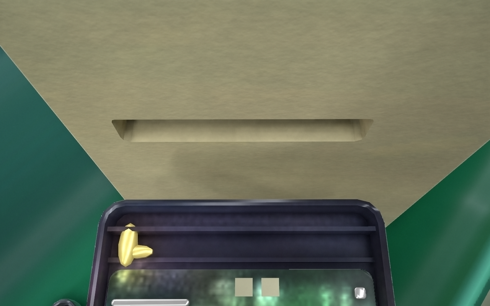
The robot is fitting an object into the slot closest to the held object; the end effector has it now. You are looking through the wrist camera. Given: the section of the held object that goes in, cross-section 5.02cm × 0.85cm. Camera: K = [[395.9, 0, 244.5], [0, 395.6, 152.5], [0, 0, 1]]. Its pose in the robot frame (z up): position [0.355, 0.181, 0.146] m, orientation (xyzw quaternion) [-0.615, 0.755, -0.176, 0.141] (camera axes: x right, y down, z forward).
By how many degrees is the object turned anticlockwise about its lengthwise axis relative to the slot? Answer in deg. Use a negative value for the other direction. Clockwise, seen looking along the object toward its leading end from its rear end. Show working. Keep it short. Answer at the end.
Across its leading end, its midline runs from [115, 203] to [368, 203]
Matched to the slot, that would run from [114, 203] to [368, 203]
So it's rolled about 1° anticlockwise
=> +1
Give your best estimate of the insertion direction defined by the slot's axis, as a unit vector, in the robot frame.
[0.98, -0.20, 0.00]
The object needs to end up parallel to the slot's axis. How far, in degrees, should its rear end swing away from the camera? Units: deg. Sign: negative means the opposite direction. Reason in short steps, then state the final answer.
Leading end at [241, 203]
10 mm back along its center line: [241, 258]
If it were straight, that would be at [241, 257]
The difference has a component of 0.8 px further from the camera
At about 1.14 px/mm, that's 0.8 / 1.14 = 0.7 mm
Its rear end leans asin(0.7 / 10) = 4° that way, so its leading end points nearer to the camera
=> -4
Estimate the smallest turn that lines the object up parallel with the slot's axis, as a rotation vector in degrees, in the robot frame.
[1, 4, 0]
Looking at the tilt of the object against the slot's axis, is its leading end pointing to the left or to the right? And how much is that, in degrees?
0°
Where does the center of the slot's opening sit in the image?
[242, 131]
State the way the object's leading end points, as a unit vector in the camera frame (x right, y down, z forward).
[0.00, -0.93, 0.38]
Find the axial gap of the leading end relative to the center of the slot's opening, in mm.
15.3 mm
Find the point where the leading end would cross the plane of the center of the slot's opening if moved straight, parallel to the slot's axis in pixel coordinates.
[241, 132]
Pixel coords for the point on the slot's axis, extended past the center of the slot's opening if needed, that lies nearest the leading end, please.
[243, 202]
